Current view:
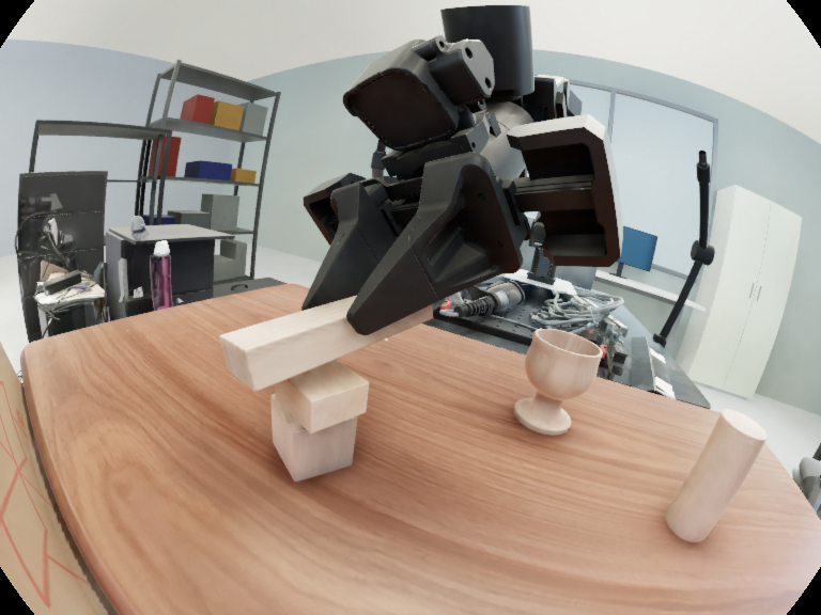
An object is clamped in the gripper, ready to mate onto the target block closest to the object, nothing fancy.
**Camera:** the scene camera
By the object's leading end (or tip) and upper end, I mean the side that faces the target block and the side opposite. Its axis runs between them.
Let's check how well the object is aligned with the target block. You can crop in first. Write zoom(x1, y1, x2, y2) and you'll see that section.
zoom(210, 220, 520, 530)
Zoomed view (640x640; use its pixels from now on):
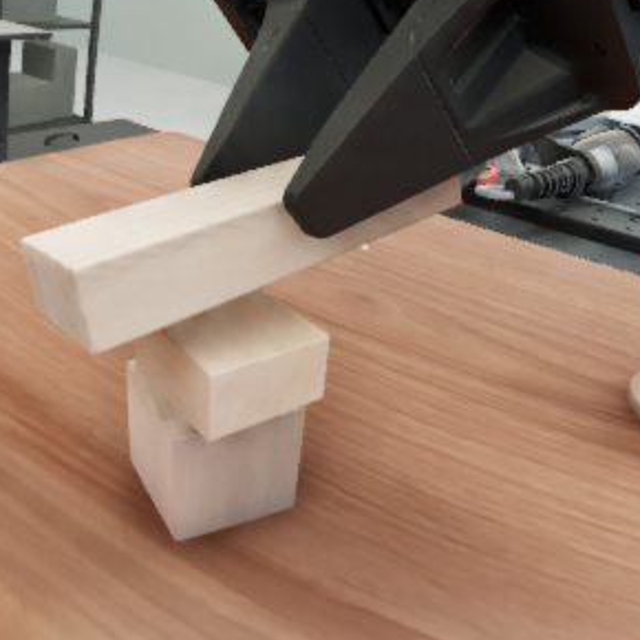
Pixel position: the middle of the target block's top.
[230, 319]
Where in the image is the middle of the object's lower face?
[267, 254]
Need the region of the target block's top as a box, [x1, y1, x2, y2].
[131, 275, 334, 375]
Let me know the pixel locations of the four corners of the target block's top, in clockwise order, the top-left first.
[131, 300], [247, 275], [334, 336], [208, 375]
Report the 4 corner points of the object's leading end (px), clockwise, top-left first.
[37, 312], [373, 192], [463, 203], [94, 357]
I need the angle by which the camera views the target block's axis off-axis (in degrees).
61
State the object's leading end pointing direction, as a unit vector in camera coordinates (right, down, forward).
[0.10, 0.97, 0.23]
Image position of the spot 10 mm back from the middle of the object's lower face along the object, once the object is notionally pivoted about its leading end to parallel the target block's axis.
[273, 208]
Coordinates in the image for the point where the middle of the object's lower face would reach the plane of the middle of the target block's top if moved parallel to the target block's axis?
[262, 304]
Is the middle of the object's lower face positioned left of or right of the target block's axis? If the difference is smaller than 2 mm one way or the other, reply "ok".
right
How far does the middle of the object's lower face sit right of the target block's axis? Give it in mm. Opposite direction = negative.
+6.4
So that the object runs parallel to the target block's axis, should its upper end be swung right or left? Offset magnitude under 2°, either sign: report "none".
right
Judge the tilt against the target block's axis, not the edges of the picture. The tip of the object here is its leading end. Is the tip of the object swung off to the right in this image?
Yes.
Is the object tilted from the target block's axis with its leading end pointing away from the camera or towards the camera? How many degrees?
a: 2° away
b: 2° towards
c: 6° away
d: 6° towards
d
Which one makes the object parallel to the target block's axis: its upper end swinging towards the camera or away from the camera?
towards
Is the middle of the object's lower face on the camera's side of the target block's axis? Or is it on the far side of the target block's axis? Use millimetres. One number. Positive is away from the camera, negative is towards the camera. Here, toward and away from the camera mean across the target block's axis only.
+7.4
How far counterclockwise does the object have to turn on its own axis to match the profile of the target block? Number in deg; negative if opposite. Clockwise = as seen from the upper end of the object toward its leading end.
0
